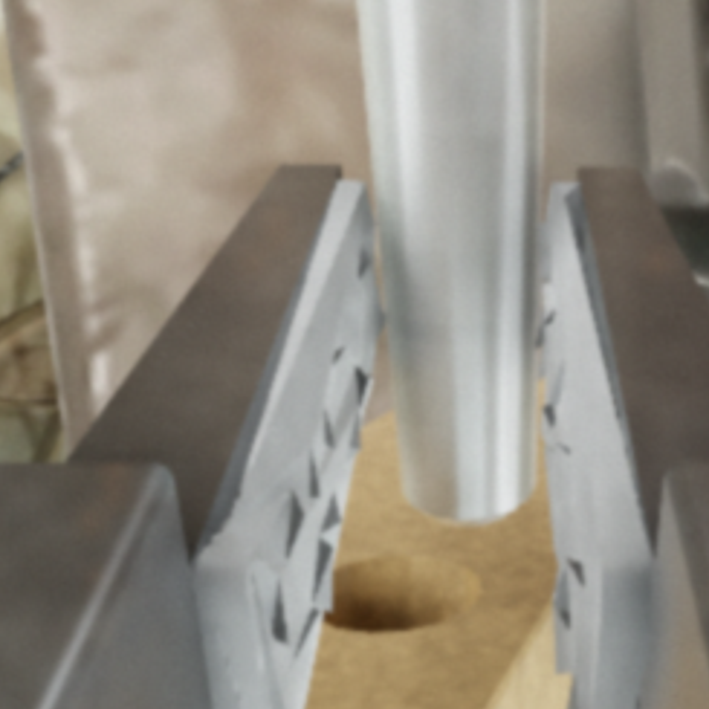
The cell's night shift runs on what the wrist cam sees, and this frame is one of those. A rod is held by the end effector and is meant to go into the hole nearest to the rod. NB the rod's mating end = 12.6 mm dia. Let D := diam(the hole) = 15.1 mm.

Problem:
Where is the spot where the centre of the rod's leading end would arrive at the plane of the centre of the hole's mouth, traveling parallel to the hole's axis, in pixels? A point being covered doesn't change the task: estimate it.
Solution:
(471, 602)

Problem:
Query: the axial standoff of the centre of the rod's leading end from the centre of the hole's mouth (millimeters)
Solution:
9 mm

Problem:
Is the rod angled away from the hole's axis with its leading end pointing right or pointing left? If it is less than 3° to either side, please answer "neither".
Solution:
neither

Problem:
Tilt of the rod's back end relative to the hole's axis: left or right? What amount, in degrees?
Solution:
left, 1.3°

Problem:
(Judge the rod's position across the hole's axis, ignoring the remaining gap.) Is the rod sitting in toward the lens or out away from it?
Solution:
in

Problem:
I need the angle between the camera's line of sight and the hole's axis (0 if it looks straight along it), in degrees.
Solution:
66.3°

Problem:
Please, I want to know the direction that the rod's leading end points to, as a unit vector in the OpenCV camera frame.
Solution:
[0.01, 0.95, 0.32]

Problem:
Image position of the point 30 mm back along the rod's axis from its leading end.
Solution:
(456, 142)

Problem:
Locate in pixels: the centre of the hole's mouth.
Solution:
(393, 590)

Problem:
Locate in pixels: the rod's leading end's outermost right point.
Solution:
(536, 491)

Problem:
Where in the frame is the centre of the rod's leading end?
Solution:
(469, 496)

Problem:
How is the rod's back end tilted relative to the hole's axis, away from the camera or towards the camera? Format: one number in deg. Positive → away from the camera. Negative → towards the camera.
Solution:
-14.3

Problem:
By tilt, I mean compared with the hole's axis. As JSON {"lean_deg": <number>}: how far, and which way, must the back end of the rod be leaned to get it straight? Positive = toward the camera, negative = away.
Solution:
{"lean_deg": -14.3}

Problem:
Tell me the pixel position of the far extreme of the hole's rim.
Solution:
(395, 555)
